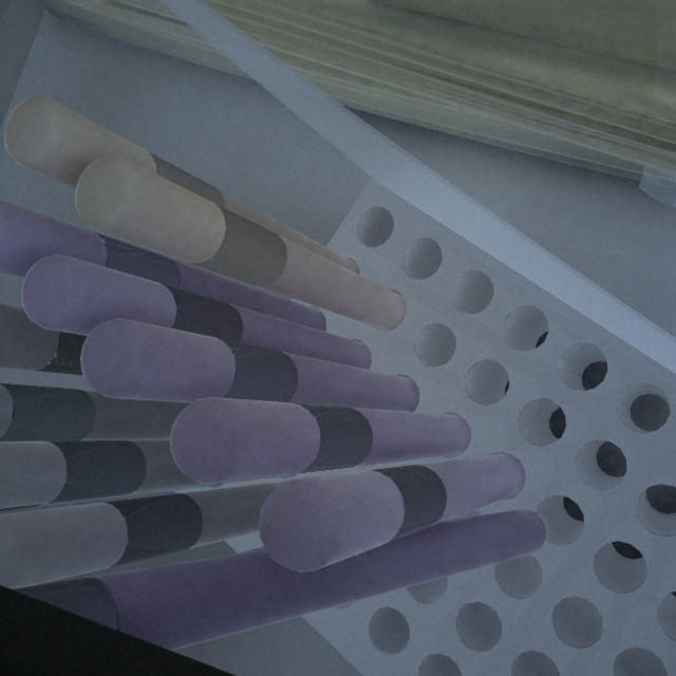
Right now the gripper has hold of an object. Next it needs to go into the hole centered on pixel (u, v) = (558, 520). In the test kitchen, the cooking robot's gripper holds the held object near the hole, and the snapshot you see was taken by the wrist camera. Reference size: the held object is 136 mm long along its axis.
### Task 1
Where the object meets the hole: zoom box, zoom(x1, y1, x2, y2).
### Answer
zoom(450, 460, 610, 620)
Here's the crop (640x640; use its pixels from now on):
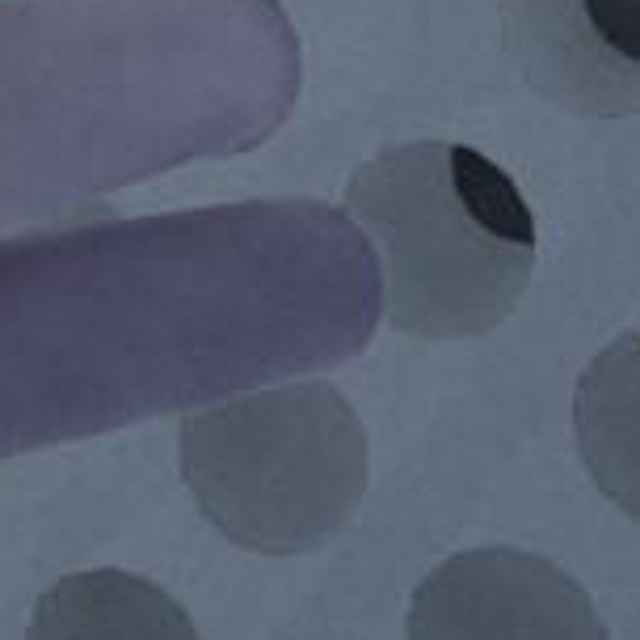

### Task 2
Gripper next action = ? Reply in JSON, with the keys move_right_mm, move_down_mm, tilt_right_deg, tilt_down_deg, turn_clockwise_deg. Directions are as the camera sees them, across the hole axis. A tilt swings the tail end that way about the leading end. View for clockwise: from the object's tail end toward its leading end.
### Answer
{"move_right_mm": 5.4, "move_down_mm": -1.9, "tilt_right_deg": 15, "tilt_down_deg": 0, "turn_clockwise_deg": 0}
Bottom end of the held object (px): x=312, y=281
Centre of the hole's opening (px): x=433, y=239
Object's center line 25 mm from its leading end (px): x=59, y=335
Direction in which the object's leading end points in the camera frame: [0.62, 0.10, 0.78]
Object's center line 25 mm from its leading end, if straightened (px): x=207, y=351
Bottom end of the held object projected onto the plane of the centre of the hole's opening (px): x=324, y=274
